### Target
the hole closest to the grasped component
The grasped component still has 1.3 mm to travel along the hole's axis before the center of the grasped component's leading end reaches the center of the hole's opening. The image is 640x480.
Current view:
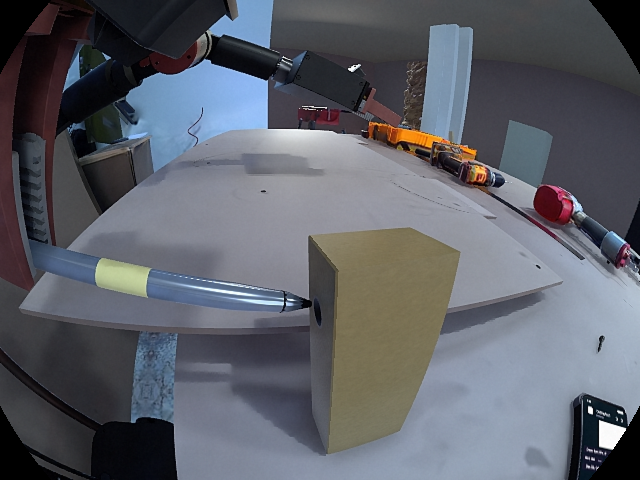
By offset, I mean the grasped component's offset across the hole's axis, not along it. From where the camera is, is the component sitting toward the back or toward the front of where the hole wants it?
back
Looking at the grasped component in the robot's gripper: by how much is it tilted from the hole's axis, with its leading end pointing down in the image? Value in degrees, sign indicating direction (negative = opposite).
+11
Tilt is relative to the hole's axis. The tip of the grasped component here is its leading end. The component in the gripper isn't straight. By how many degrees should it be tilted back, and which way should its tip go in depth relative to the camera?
13°, tip toward the camera
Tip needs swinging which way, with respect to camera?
Toward the camera.
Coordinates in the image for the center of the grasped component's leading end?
(310, 303)
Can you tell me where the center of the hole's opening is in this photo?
(317, 311)
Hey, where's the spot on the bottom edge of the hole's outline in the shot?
(319, 326)
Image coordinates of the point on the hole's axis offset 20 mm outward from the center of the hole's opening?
(255, 320)
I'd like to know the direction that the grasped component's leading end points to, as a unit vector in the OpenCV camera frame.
[0.90, 0.17, 0.40]
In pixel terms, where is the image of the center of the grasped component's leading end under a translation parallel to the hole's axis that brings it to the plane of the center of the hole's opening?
(314, 303)
